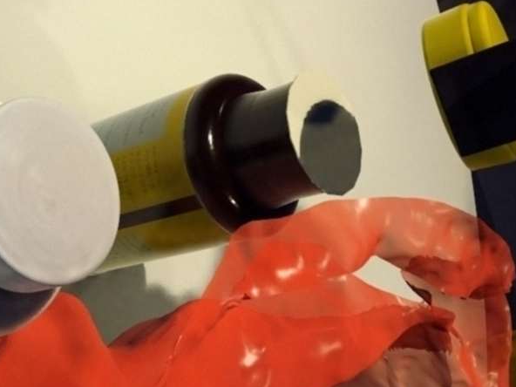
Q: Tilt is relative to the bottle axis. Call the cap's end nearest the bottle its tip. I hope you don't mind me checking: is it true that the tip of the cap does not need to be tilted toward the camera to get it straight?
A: Yes
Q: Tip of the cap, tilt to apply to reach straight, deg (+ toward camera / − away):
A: -12°
